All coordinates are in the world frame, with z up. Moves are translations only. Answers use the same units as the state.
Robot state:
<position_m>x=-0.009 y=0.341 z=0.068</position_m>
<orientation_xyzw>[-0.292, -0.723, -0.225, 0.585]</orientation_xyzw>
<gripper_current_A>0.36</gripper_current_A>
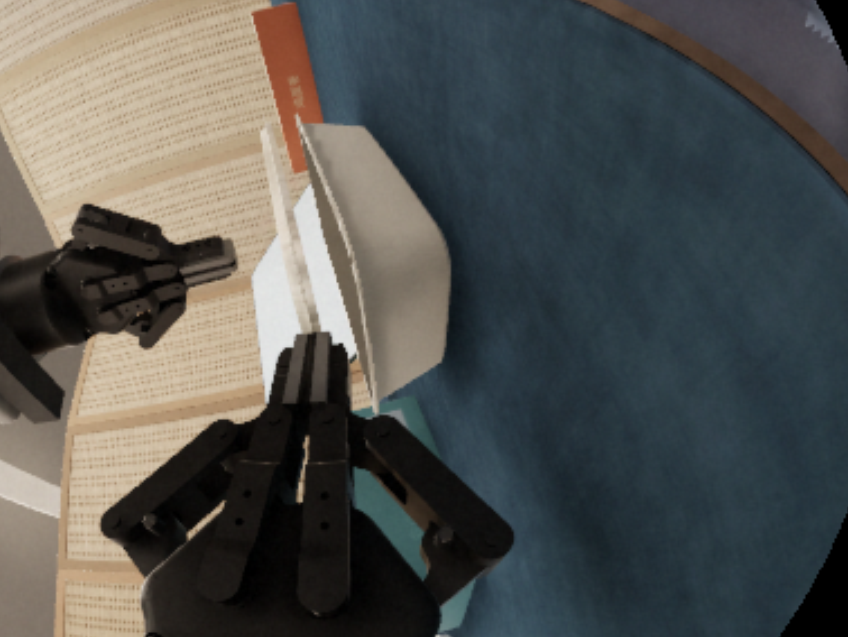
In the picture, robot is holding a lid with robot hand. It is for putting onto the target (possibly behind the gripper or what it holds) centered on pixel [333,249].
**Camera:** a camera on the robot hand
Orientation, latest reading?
[-0.292, -0.723, -0.225, 0.585]

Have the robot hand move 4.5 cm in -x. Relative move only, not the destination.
x=-0.045 y=0.000 z=0.000
